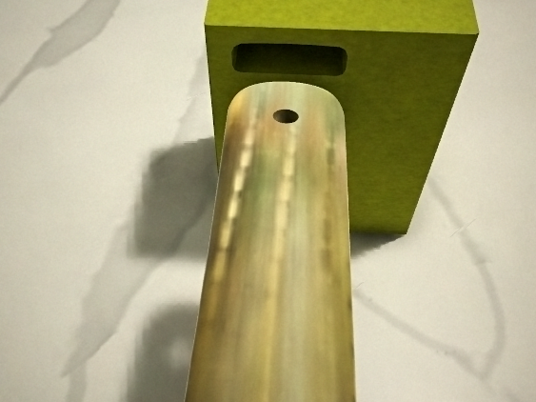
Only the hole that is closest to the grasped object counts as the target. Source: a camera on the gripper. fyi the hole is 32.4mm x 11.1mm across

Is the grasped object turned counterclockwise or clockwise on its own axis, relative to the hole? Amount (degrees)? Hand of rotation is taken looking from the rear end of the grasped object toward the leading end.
0°
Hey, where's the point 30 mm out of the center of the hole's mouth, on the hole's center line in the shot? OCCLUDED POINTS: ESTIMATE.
[284, 139]
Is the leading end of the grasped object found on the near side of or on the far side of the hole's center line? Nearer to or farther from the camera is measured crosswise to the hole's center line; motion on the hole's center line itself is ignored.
Near side
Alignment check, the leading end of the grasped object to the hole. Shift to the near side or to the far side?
Far side
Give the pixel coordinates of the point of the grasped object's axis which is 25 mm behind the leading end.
[283, 145]
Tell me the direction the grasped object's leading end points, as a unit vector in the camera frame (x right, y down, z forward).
[0.09, -0.65, 0.76]
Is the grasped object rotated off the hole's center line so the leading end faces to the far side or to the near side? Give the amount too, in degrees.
Far side, 14°
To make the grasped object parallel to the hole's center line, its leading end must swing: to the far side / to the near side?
Near side
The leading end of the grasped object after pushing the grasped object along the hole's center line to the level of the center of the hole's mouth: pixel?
[289, 47]
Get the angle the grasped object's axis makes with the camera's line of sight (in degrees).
30°
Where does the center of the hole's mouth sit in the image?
[289, 59]
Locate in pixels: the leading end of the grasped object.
[287, 89]
